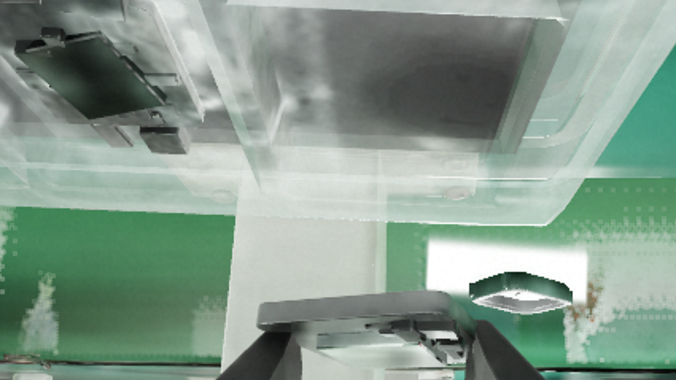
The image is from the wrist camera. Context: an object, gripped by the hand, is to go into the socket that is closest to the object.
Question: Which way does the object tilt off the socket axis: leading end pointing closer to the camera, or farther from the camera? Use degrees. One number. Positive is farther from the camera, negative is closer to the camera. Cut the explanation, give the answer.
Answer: 0
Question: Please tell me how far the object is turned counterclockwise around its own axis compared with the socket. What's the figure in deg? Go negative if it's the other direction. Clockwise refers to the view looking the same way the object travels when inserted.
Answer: 21
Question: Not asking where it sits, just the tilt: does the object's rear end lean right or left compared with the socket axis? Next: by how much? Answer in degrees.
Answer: Right, 1 deg
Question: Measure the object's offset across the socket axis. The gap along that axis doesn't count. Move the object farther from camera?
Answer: No
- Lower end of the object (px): (388, 325)
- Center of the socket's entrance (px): (393, 130)
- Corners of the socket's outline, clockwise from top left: (229, 7), (569, 21), (492, 203), (285, 196)
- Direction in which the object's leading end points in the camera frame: [0.01, -0.94, 0.35]
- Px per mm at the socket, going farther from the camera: 2.7
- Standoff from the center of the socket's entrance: 34 mm
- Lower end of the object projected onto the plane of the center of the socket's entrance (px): (394, 137)
